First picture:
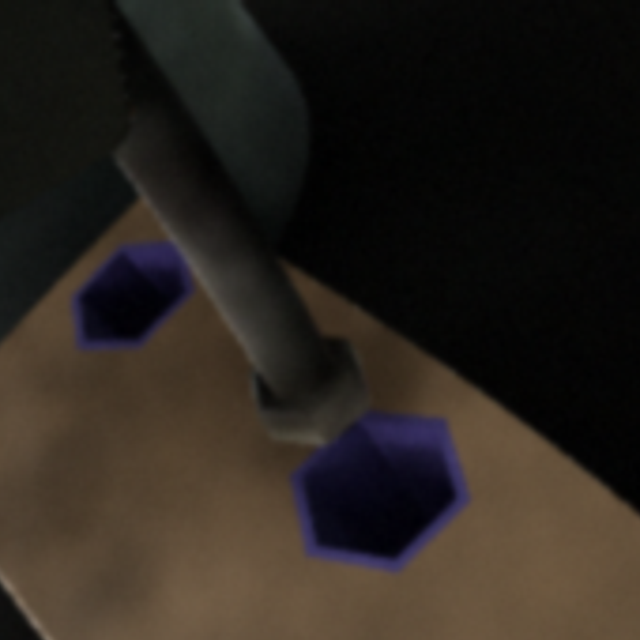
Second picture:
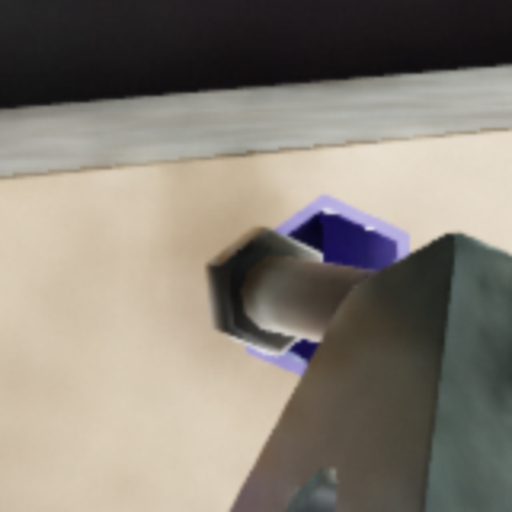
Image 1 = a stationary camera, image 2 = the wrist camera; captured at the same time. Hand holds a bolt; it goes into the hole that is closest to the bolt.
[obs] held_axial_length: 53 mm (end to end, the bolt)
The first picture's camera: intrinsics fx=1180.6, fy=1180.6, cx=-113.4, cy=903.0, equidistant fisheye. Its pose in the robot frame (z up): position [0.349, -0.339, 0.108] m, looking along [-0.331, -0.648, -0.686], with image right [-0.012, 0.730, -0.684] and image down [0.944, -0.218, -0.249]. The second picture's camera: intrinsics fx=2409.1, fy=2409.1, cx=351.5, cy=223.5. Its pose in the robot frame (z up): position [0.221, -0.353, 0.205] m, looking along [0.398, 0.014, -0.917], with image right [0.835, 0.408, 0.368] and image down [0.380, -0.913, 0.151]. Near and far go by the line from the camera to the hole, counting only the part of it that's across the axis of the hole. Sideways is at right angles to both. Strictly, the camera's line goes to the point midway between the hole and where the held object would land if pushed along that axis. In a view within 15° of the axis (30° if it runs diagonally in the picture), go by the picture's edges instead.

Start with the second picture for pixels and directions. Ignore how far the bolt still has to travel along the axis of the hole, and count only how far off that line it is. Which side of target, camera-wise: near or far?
Near.
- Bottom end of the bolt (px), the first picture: (320, 405)
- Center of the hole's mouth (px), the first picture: (376, 486)
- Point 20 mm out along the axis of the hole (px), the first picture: (249, 323)
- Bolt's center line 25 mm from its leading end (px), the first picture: (173, 165)
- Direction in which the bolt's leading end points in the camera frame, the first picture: [0.60, 0.29, 0.74]
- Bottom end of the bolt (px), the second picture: (256, 288)
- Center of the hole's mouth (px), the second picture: (328, 292)
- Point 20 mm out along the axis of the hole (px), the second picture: (433, 344)
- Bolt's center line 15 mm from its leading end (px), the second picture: (334, 304)
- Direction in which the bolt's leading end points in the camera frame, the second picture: [-0.39, -0.04, 0.92]
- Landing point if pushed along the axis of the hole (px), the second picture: (242, 281)
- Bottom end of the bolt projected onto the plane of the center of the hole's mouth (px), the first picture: (337, 428)
